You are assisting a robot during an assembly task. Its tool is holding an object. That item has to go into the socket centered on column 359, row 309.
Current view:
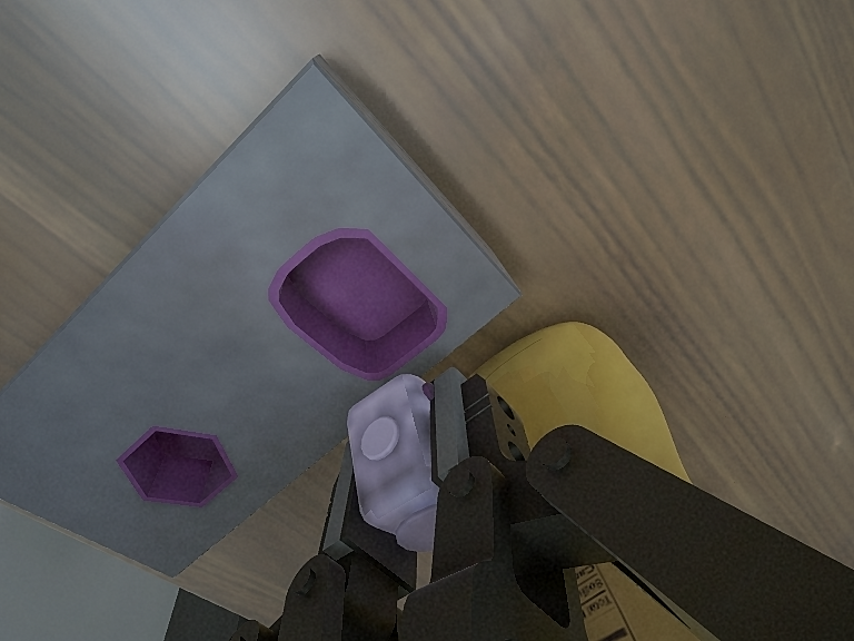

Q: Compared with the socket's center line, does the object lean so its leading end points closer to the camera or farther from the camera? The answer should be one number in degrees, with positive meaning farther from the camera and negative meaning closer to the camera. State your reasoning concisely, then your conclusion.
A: If it were straight, the object would be seen about 39° from end-on
It's seen about 52° from end-on
Its tail end leans 52 - 39 = 13° farther from the camera, so its leading end points closer to the camera
Final answer: -13
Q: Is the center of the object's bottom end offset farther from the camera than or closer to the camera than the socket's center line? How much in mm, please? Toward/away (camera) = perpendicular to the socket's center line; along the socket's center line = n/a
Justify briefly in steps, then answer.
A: Leading end at (411,409), socket at (359,309)
Gap along the axis ≈ 13.6 mm
Pushed straight in, it lands at (406,380)
Its miss has a component of 76.7 px farther from the camera
Scale that way ≈ 3.08 px/mm
Offset = 76.7 / 3.08 = 24.9 mm
Final answer: 24.9 mm farther
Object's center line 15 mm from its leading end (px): (422,457)
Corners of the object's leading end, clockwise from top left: (345,407), (403,364), (471,412), (418,447)
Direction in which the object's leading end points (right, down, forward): [-0.21, -0.65, 0.73]
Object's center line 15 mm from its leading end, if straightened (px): (418,448)
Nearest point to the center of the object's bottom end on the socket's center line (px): (360,334)
